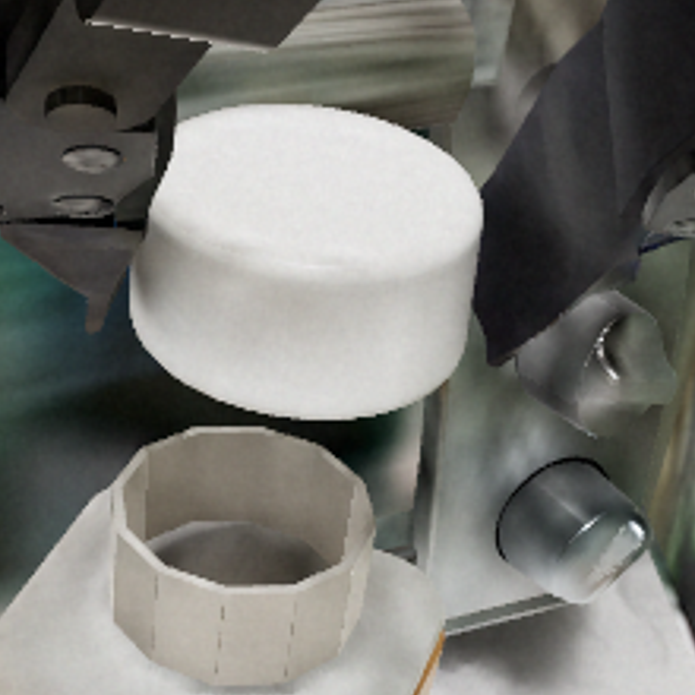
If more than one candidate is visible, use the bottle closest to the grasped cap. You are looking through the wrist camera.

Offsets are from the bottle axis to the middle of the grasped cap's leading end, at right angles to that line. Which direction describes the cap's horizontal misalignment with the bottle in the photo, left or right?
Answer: Right

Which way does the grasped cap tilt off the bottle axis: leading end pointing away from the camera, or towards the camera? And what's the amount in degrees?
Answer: 0 deg

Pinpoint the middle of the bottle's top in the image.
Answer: (243, 505)

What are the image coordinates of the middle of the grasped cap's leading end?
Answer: (297, 322)

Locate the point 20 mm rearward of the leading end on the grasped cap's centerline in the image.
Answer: (314, 182)

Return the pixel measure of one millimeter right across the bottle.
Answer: 7.2

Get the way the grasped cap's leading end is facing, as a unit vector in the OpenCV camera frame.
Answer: [0.00, 0.73, 0.69]

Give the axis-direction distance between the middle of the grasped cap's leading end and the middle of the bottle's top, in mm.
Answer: 31.9 mm

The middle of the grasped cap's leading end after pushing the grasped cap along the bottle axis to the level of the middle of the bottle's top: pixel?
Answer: (274, 518)
